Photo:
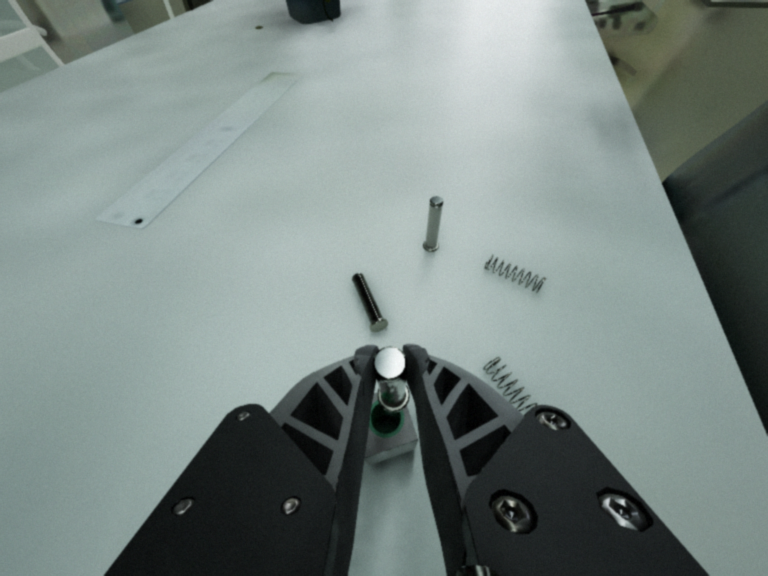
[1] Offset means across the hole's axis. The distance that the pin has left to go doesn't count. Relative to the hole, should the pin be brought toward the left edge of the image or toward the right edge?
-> It should be brought toward the left edge.
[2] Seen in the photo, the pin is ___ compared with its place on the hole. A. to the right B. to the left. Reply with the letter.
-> A
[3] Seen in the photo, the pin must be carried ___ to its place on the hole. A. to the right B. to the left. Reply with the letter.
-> B
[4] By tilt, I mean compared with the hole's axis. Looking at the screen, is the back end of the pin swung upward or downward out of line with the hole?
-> downward
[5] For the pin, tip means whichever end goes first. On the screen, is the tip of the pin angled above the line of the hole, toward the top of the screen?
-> Yes
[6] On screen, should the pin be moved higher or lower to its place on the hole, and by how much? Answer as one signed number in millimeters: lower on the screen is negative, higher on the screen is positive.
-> -3.6 mm
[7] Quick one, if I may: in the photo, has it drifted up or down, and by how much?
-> Up, 3.6 mm
